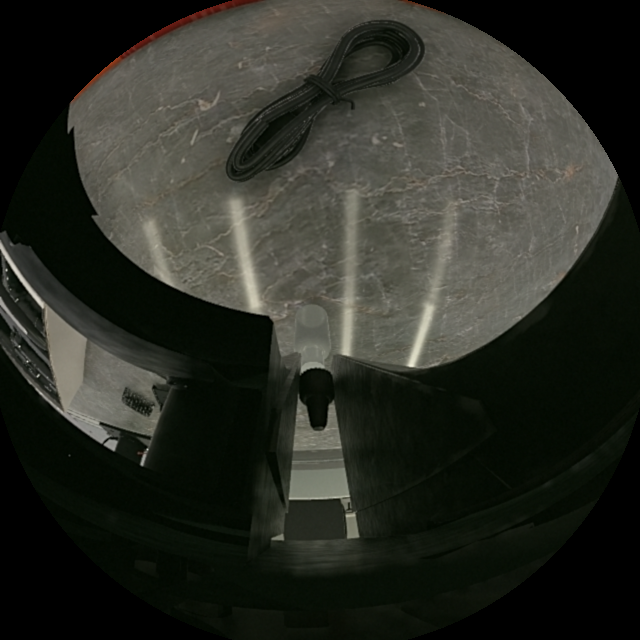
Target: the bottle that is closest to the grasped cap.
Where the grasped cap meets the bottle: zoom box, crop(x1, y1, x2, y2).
crop(250, 310, 390, 450)
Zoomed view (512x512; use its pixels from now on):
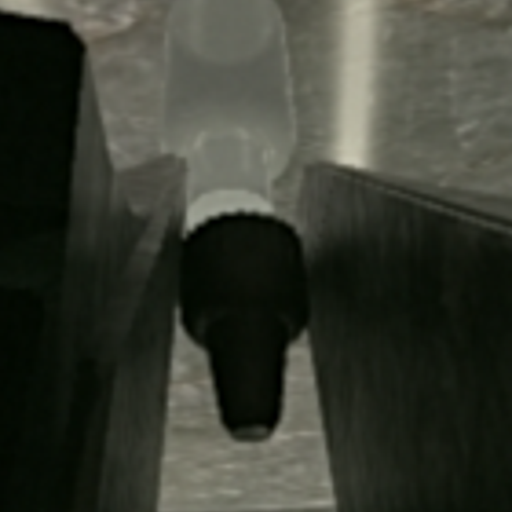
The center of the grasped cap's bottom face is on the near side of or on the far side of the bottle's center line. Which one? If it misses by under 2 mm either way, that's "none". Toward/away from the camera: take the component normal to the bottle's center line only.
near side
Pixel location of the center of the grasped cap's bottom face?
(241, 248)
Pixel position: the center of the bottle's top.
(230, 217)
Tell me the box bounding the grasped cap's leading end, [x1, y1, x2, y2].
[179, 209, 303, 283]
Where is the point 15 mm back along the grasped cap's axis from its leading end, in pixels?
(247, 352)
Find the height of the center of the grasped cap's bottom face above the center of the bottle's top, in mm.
8.7
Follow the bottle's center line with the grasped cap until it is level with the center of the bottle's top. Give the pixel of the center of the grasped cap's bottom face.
(239, 195)
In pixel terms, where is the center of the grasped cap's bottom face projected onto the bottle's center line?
(231, 269)
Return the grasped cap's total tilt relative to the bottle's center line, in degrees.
1
